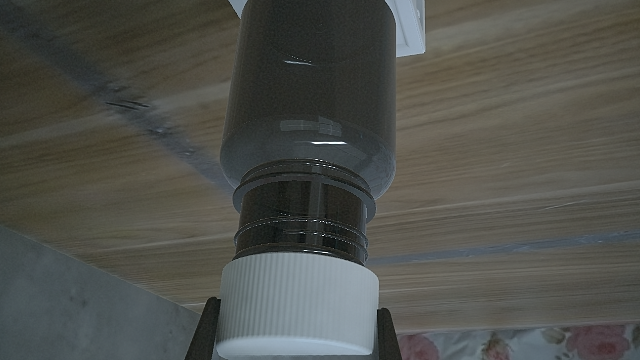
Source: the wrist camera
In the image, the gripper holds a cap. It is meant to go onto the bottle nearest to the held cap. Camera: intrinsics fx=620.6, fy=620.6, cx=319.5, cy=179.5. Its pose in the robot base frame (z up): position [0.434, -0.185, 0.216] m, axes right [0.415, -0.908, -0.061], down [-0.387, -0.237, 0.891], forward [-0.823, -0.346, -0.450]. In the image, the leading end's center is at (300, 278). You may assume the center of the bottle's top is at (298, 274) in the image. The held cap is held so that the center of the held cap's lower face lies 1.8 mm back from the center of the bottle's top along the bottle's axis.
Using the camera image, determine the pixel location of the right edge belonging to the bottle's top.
(367, 279)
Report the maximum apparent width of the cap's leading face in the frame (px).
157
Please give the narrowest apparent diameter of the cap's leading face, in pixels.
47
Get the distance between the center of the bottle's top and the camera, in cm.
15.3 cm
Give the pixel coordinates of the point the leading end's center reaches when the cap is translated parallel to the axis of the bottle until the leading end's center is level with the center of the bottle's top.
(301, 271)
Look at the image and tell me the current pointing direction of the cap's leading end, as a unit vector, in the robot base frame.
[0.00, 0.01, -1.00]
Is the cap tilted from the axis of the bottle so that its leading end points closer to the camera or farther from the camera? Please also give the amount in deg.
0°
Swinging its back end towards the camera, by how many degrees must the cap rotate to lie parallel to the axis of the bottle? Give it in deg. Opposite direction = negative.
0
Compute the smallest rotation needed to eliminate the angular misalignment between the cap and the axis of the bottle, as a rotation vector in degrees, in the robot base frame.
[-1, 0, 0]
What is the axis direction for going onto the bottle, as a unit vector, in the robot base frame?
[0.00, 0.00, -1.00]
